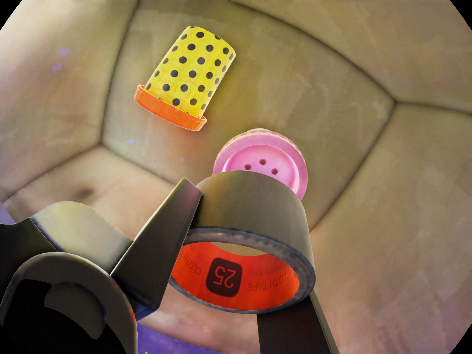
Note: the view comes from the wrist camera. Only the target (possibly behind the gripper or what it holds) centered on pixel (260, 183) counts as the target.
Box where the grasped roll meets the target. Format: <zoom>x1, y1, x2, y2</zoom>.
<zoom>130, 50, 350, 270</zoom>
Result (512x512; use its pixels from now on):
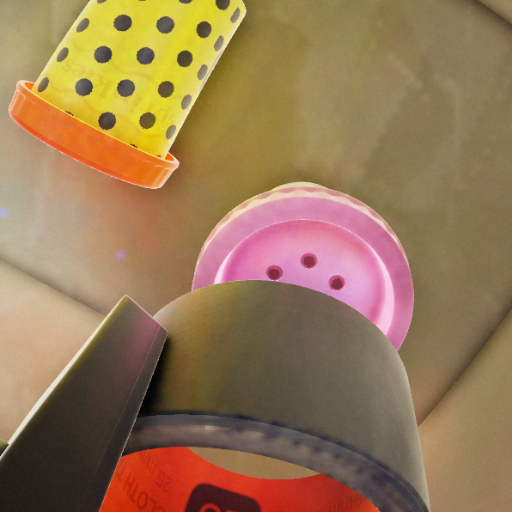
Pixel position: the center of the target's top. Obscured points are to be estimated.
(302, 311)
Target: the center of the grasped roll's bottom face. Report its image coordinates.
(264, 406)
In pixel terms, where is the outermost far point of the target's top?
(295, 402)
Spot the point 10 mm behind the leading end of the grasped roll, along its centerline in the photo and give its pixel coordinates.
(255, 452)
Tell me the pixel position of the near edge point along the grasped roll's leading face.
(267, 277)
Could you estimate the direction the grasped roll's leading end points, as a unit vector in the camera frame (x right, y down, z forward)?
[0.17, -0.47, 0.87]
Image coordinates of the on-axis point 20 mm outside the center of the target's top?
(303, 361)
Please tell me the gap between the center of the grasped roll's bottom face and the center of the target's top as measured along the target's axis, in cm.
3.1 cm
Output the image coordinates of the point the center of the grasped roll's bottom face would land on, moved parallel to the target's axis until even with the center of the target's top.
(275, 318)
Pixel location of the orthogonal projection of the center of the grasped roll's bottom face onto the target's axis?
(302, 399)
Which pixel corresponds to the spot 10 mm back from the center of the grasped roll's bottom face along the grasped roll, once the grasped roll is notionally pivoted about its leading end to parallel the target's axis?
(259, 450)
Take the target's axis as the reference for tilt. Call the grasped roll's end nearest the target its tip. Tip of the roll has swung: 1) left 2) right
2
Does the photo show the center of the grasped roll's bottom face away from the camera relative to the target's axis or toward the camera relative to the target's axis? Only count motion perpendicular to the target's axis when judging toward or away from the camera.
Away
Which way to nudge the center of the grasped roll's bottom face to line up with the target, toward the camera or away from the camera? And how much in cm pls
Toward, 0.2 cm
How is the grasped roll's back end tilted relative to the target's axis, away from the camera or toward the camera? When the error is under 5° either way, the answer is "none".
none
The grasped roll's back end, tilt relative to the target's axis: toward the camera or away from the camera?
Away
